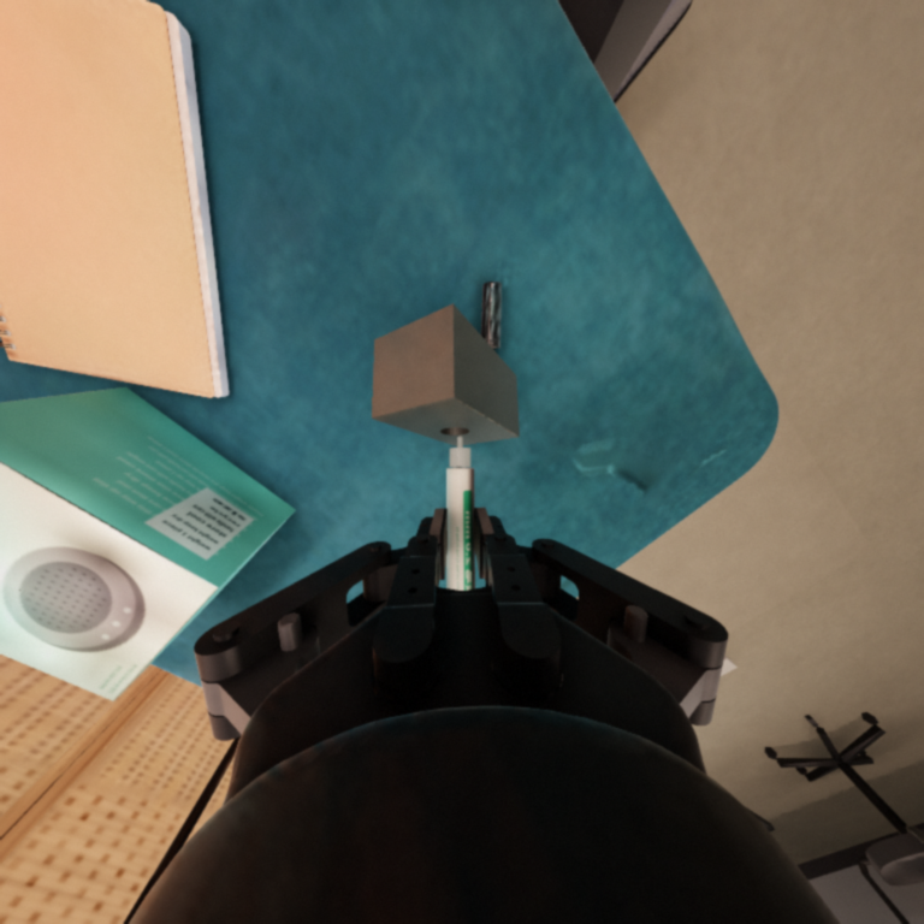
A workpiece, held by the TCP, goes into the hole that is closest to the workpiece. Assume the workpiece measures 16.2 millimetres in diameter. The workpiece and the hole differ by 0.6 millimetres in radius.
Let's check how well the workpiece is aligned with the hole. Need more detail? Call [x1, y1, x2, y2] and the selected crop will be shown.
[380, 390, 520, 530]
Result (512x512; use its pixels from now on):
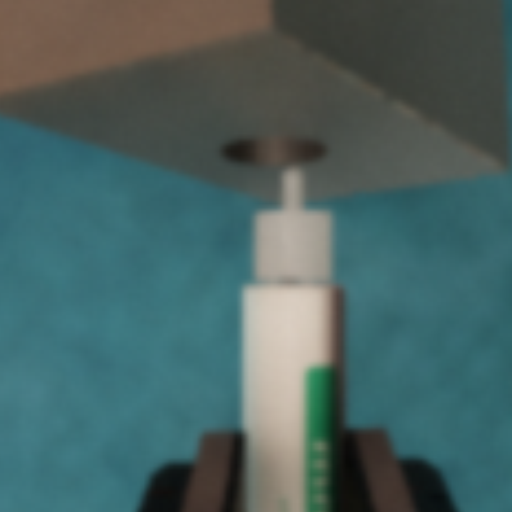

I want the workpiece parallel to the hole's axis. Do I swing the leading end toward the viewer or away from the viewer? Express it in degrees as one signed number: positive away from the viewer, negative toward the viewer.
6

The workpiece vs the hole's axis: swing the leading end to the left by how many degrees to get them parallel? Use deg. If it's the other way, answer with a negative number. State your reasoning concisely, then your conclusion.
Leading end at (293, 167)
50 mm back along its center line: (295, 482)
If it were straight, that would be at (297, 486)
The difference has a component of 2.4 px to the left
At about 6.51 px/mm, that's 2.4 / 6.51 = 0.4 mm
Its tail end leans asin(0.4 / 50) = 0° that way
Final answer: 0

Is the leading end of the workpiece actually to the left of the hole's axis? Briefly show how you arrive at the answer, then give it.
Leading end at (293, 167), hole at (274, 151)
Gap along the axis ≈ 3.2 mm
Pushed straight in, it lands at (292, 148)
Its miss has a component of 18.0 px to the right
Scale that way ≈ 6.23 px/mm
Offset = 18.0 / 6.23 = 2.9 mm
Final answer: No

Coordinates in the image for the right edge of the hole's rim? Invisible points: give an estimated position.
(328, 151)

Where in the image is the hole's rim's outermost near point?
(274, 137)

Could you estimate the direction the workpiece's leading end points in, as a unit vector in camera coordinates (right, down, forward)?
[-0.01, -1.00, 0.06]
